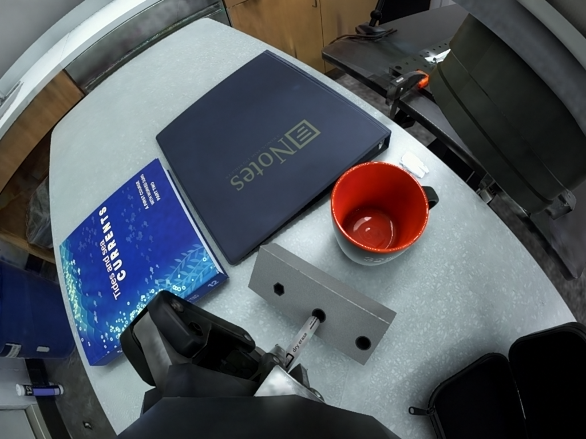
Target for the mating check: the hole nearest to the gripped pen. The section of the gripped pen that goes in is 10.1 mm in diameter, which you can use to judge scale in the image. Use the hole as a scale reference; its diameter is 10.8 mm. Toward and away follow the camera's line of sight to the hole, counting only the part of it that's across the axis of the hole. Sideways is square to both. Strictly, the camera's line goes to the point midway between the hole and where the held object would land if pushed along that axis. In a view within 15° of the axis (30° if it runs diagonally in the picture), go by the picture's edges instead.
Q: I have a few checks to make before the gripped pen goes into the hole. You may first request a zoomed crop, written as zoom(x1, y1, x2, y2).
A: zoom(260, 270, 360, 370)
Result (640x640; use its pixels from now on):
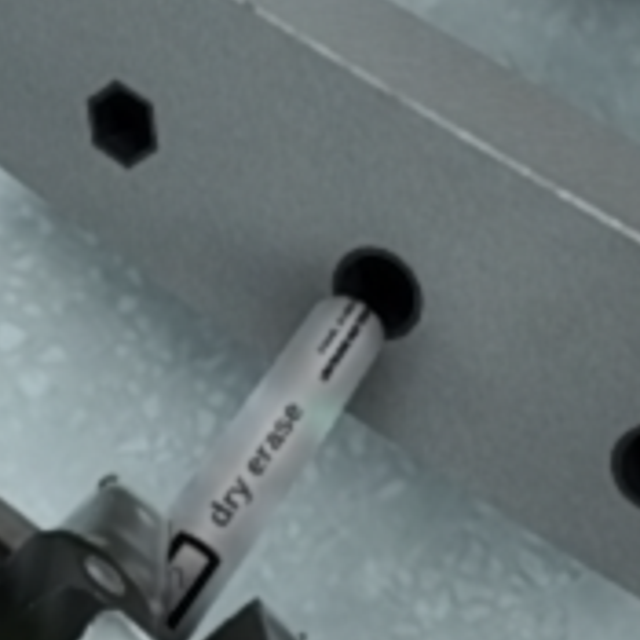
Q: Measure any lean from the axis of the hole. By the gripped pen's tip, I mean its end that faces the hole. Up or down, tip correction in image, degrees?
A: Down 13°
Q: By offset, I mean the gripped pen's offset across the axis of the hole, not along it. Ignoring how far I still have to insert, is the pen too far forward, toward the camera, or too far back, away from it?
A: It's too far back.
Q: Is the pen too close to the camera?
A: No.
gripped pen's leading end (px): (348, 326)
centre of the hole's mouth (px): (376, 294)
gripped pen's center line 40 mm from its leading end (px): (214, 522)
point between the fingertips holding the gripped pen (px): (134, 626)
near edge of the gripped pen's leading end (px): (373, 308)
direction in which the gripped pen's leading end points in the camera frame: [0.43, -0.25, 0.87]
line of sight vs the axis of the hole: 36°
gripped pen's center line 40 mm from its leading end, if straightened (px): (171, 454)
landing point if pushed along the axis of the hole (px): (364, 313)
